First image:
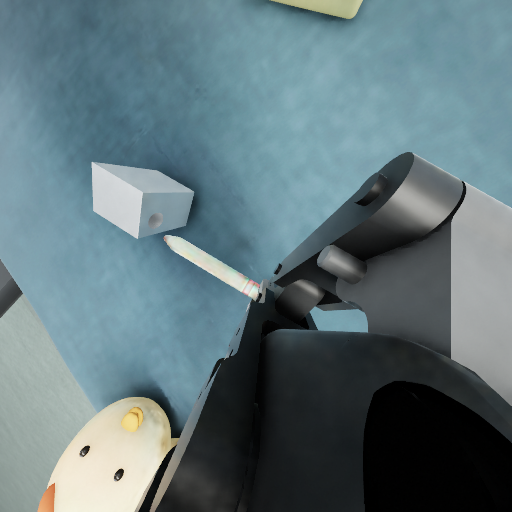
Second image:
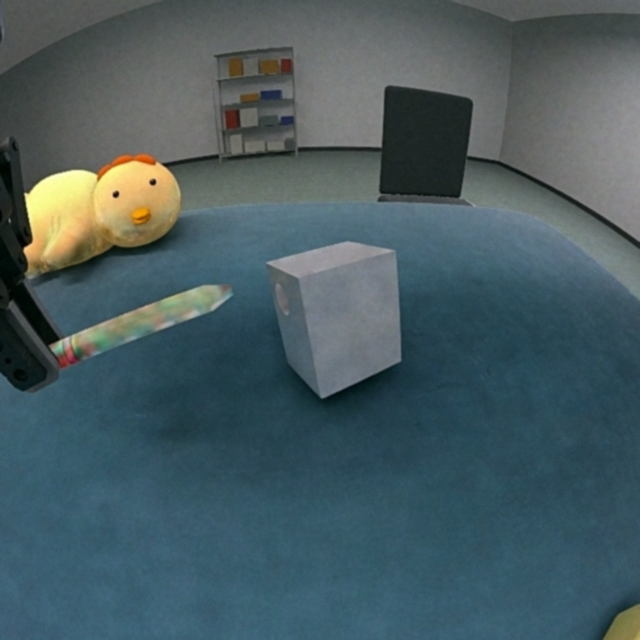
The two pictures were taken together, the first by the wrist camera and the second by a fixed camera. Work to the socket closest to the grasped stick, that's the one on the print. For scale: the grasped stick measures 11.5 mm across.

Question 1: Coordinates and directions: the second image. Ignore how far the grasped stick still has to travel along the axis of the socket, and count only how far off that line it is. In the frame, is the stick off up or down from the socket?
up
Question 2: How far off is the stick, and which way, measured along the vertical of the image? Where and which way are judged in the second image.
10.8 mm toward the top
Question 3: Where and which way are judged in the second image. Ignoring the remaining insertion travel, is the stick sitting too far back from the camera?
No.
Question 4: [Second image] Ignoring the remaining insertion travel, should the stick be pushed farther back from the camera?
Yes.
